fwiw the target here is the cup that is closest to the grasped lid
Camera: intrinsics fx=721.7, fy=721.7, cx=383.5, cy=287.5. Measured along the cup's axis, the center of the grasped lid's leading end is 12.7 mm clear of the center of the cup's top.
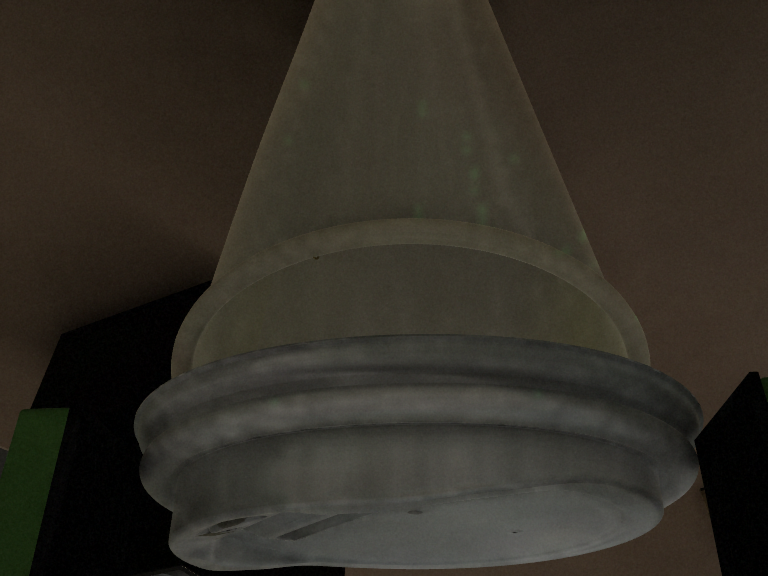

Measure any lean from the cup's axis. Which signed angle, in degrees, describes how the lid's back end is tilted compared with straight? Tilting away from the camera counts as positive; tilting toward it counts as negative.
+15°
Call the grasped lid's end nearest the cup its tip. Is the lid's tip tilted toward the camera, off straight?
Yes.
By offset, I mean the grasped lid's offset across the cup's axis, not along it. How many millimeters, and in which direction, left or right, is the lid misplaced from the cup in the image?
0.7 mm, right
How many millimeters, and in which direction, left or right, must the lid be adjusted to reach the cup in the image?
0.7 mm, left
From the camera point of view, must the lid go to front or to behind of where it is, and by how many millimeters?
To behind, 5.6 mm
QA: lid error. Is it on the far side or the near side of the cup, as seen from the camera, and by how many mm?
Near side, 5.6 mm
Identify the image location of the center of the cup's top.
[409, 408]
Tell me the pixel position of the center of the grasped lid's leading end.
[414, 450]
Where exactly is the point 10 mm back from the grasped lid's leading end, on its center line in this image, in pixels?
[415, 509]
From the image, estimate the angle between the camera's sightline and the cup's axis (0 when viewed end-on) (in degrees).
55
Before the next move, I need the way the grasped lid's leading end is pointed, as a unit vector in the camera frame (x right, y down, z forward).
[0.00, -0.87, 0.50]
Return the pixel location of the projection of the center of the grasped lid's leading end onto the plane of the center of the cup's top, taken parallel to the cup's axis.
[413, 390]
